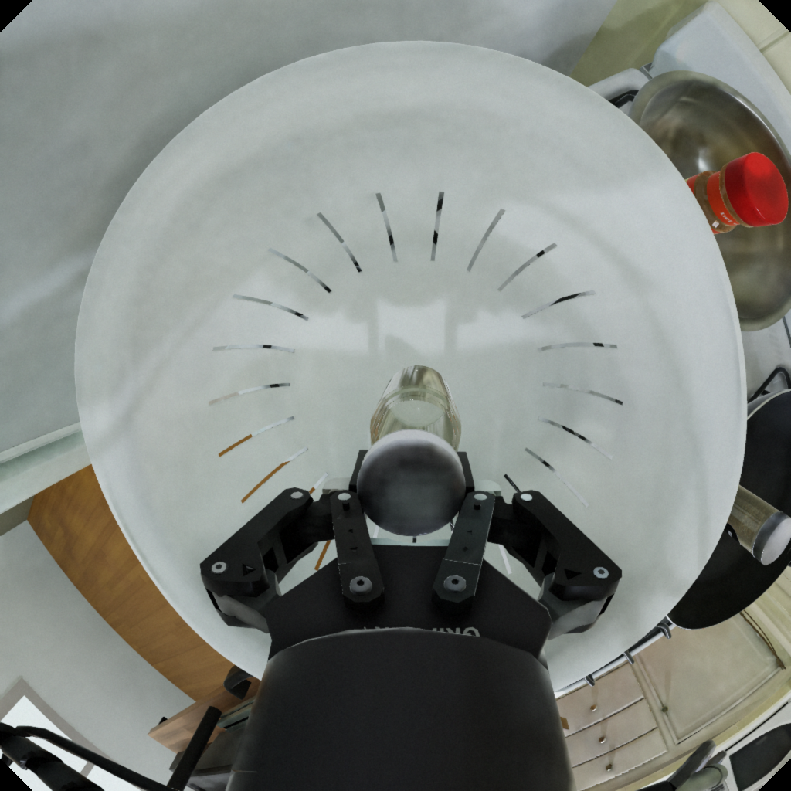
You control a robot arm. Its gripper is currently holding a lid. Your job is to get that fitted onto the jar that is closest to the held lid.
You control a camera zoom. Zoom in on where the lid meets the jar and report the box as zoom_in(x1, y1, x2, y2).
zoom_in(310, 350, 530, 570)
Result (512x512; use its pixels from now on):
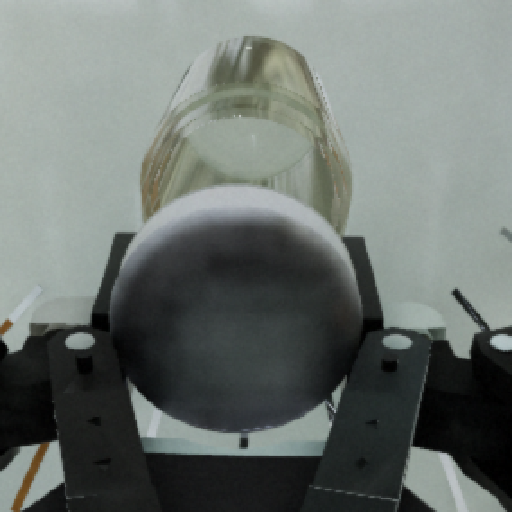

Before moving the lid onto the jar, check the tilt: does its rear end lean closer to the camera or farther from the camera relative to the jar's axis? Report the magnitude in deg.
closer, 2°

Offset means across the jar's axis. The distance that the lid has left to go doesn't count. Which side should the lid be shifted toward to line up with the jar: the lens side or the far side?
the lens side

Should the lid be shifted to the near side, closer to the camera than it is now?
Yes

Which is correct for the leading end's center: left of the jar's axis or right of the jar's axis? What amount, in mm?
left, 0.3 mm
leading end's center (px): (236, 297)
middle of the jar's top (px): (244, 209)
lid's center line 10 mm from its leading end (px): (235, 319)
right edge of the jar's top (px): (349, 216)
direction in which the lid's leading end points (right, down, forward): [0.06, -0.18, 0.98]
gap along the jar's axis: 3.5 mm
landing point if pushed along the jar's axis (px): (237, 289)
